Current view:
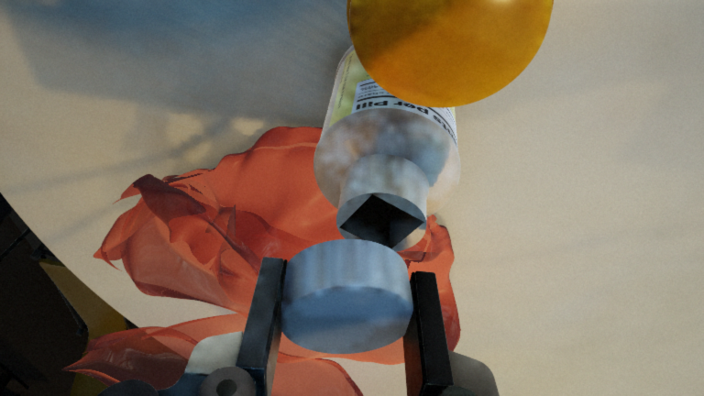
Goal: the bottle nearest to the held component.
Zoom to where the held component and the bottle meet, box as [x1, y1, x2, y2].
[210, 110, 460, 360]
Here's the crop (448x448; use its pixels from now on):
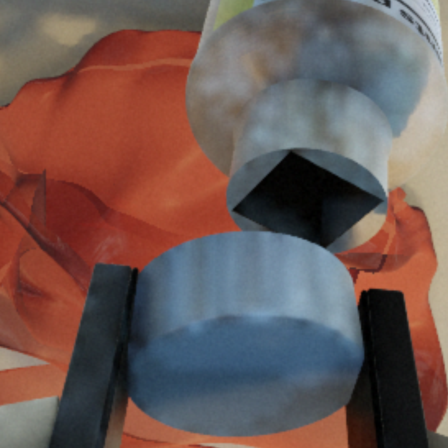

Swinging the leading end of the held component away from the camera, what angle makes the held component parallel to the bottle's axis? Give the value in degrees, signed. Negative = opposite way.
-1

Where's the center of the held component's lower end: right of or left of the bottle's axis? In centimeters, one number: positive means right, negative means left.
-0.95

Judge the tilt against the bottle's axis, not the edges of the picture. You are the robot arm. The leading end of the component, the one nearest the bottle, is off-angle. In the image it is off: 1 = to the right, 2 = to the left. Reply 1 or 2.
2

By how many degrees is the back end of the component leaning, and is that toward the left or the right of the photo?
10°, toward the right.

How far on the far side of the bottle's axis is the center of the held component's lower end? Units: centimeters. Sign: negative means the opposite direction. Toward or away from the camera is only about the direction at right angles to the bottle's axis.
+0.29

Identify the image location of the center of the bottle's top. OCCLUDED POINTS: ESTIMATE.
[306, 205]

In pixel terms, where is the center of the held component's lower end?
[242, 302]

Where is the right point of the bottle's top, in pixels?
[387, 215]

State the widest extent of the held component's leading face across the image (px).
225 px

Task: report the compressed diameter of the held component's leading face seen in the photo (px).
129 px

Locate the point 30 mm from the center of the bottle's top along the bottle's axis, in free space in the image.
[293, 341]

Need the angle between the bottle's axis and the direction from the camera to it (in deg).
49°

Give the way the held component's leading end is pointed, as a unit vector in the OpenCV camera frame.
[-0.06, -0.71, 0.70]

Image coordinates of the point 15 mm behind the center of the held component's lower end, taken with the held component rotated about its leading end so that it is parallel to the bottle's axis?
[231, 379]
